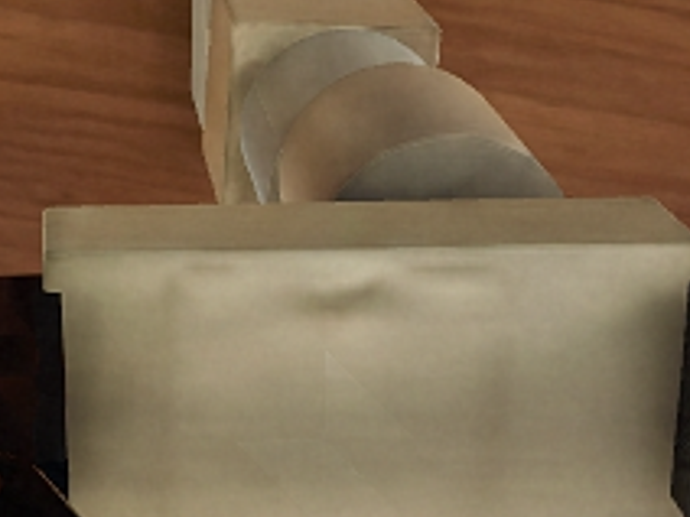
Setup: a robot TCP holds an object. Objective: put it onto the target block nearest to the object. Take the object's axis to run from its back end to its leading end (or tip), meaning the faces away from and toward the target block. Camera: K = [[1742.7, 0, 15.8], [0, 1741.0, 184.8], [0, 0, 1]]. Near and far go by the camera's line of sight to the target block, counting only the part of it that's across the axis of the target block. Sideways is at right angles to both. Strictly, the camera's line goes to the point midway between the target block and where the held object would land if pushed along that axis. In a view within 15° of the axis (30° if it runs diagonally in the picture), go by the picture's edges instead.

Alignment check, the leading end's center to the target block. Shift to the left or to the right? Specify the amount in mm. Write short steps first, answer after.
Leading end at (343, 335), target block at (445, 262)
Gap along the axis ≈ 14.1 mm
Pushed straight on, it lands at (321, 282)
Its miss has a component of 119.1 px to the left
Scale that way ≈ 9.36 px/mm
Offset = 119.1 / 9.36 = 12.7 mm
Final answer: right, 12.7 mm

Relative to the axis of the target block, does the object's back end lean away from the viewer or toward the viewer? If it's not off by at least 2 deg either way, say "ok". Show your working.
If it were straight, the object would be seen about 26° from end-on
It's seen about 23° from end-on
Its back end leans 26 - 23 = 3° toward the viewer, so its leading end points away from the viewer
Final answer: toward

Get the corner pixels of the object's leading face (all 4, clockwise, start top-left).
(42, 205), (654, 193), (633, 460), (48, 468)

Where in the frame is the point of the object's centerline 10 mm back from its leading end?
(360, 372)

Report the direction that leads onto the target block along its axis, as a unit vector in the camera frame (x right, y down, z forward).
[0.01, -0.33, 0.95]

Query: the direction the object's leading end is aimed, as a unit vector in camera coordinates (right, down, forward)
[0.02, -0.27, 0.96]

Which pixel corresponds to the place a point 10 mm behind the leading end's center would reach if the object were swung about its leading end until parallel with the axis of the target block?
(360, 377)
